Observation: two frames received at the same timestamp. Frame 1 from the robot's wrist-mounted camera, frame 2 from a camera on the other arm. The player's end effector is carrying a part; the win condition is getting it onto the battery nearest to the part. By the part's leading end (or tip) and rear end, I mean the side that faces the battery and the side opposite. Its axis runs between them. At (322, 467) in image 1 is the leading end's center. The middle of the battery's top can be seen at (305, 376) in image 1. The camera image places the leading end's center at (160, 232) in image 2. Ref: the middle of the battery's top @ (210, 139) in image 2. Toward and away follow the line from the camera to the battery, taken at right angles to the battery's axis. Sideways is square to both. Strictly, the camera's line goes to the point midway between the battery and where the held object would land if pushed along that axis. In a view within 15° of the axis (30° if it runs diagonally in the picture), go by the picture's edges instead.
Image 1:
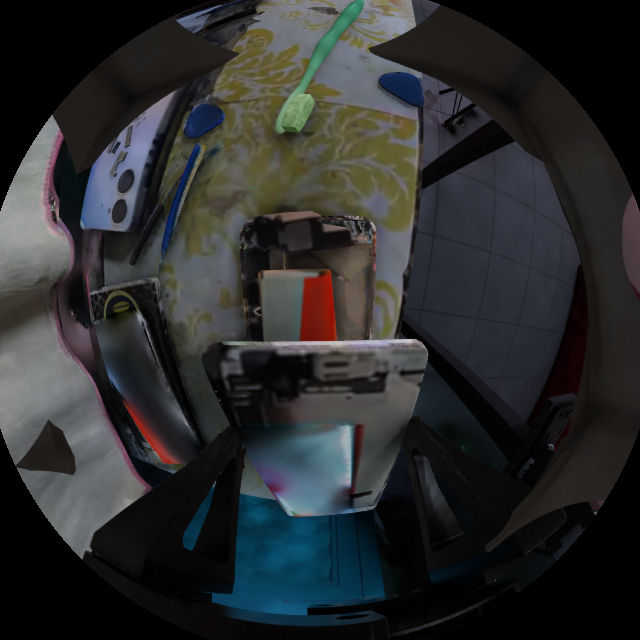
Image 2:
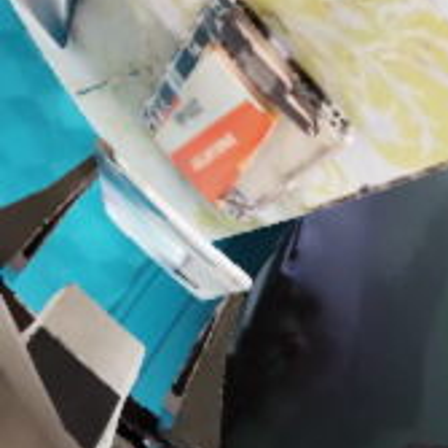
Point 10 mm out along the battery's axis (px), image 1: (304, 385)
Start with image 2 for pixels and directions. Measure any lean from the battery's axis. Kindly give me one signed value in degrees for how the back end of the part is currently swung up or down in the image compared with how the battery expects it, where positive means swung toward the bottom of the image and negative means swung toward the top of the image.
+4°
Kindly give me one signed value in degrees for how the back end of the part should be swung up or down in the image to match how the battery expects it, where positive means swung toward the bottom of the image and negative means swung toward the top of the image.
-4°
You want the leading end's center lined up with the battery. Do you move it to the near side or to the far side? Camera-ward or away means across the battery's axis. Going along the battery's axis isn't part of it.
Near side
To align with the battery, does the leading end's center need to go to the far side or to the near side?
Near side
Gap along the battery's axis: 42.8 mm
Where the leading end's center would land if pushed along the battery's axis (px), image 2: (208, 174)
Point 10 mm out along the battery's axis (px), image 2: (197, 152)
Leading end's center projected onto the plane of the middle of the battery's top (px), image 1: (322, 418)
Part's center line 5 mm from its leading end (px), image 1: (323, 475)
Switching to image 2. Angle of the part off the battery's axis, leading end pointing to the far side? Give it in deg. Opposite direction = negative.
-8
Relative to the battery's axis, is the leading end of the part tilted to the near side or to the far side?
Near side
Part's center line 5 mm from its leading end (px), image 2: (154, 240)
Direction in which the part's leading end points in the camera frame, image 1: [-0.05, -0.42, 0.91]
